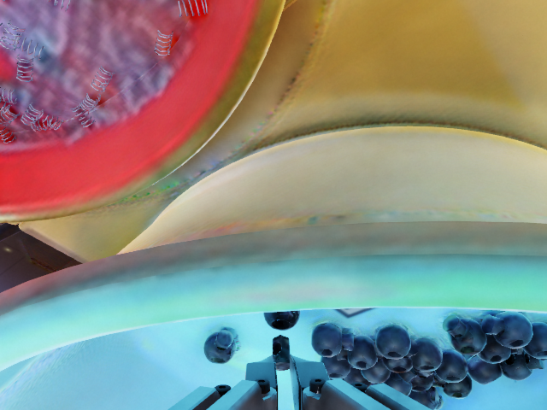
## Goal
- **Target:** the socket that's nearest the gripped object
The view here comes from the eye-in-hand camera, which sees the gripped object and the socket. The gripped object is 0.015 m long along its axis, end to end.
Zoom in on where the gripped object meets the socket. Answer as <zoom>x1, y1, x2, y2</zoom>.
<zoom>230, 280, 330, 380</zoom>
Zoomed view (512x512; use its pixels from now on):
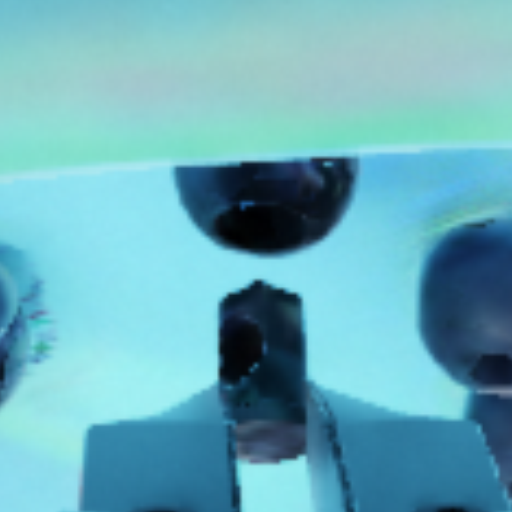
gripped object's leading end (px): [259, 285]
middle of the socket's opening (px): [261, 227]
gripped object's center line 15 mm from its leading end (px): [265, 438]
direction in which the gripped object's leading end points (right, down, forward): [-0.02, -0.73, 0.68]
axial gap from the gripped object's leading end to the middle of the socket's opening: 3.2 mm
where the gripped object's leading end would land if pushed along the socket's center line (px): [261, 254]

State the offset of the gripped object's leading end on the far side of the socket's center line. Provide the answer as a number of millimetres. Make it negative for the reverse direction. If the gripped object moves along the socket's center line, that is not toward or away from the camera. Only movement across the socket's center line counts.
+5.2

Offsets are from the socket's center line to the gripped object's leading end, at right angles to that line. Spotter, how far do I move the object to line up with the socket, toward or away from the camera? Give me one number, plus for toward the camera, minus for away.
+5.2 mm

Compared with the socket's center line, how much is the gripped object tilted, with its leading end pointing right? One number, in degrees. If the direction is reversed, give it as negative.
-5.4

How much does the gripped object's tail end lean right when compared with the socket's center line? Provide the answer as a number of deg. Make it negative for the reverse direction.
+5.4
